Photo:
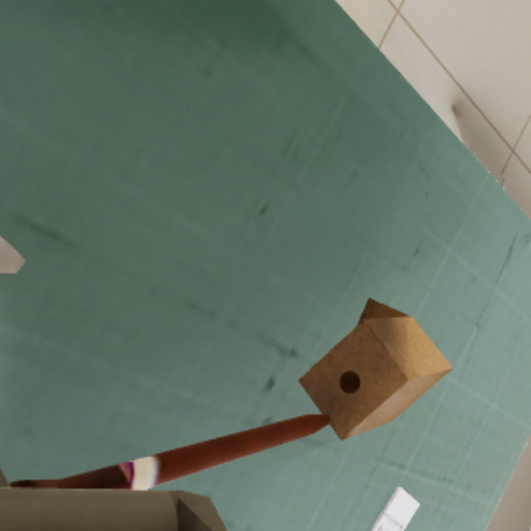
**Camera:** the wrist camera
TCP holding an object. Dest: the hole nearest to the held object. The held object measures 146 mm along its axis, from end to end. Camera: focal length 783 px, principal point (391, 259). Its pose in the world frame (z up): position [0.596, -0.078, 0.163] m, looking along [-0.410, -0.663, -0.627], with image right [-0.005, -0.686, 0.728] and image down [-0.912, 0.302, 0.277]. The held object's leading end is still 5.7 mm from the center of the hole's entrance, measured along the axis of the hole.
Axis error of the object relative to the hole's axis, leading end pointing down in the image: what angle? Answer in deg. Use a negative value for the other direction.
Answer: 0
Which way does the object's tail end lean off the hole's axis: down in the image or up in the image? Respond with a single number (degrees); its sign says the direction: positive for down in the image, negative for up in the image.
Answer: 0
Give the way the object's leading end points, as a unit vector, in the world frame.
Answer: [-0.43, -0.85, -0.30]
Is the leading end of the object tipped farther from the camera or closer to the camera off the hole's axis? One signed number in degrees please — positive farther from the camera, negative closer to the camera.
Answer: +1
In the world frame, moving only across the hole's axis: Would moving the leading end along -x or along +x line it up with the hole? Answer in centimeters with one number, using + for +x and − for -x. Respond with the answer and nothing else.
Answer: +1.16
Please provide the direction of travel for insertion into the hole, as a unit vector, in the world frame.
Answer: [-0.43, -0.85, -0.30]
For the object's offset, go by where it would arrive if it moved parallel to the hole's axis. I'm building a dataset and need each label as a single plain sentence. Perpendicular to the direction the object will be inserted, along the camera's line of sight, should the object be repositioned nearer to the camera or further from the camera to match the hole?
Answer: It should be repositioned nearer to the camera.
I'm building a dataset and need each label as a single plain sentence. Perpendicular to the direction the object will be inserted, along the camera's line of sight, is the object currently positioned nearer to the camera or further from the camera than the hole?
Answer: It is positioned further from the camera.
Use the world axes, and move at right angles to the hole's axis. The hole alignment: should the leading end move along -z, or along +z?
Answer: +z
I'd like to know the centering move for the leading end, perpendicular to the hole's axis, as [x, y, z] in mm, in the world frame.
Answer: [11.6, -6.4, 1.8]
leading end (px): (325, 419)
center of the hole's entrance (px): (349, 382)
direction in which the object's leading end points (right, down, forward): [0.36, 0.05, 0.93]
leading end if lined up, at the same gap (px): (342, 384)
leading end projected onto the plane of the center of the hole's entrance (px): (333, 417)
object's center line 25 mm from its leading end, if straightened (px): (288, 431)
